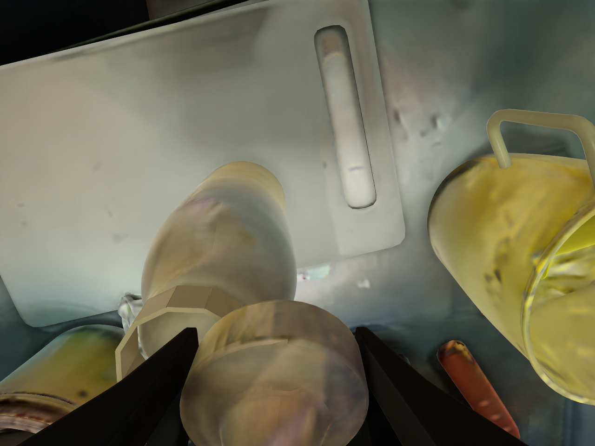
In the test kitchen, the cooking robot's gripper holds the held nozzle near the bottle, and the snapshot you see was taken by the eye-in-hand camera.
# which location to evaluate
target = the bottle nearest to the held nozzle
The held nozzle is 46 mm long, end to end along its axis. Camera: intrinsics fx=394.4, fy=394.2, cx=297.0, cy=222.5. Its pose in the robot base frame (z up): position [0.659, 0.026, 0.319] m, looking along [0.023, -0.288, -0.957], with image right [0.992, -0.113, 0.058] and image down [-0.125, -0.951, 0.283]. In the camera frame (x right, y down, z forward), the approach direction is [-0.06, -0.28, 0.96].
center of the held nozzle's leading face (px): [278, 364]
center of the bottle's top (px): [185, 368]
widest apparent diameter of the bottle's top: 140 px
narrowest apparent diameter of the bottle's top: 116 px
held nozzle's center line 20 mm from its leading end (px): [278, 426]
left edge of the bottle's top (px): [114, 360]
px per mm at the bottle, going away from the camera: 3.0
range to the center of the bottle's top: 12.2 cm
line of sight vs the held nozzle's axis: 41°
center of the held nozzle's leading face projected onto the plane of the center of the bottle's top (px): [278, 353]
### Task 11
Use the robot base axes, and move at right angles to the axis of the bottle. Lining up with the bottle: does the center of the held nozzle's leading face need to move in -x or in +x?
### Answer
-x
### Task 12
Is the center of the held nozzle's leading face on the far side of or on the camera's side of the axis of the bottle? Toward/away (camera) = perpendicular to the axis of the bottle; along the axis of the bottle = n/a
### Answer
camera's side
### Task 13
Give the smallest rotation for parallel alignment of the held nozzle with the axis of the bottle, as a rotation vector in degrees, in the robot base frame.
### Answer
[-5, 1, 0]
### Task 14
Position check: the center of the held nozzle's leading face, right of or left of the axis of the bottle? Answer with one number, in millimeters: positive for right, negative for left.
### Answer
+24.9
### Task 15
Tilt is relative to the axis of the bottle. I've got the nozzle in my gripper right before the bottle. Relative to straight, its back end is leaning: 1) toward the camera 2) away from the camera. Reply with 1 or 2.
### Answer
2
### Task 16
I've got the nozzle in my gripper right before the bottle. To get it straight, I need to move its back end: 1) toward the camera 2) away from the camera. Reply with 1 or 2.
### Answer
1
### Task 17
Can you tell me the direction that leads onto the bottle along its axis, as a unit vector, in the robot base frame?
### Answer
[0.00, 0.00, -1.00]
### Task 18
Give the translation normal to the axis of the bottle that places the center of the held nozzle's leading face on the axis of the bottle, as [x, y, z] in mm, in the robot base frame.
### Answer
[-26.2, -0.8, 0.0]
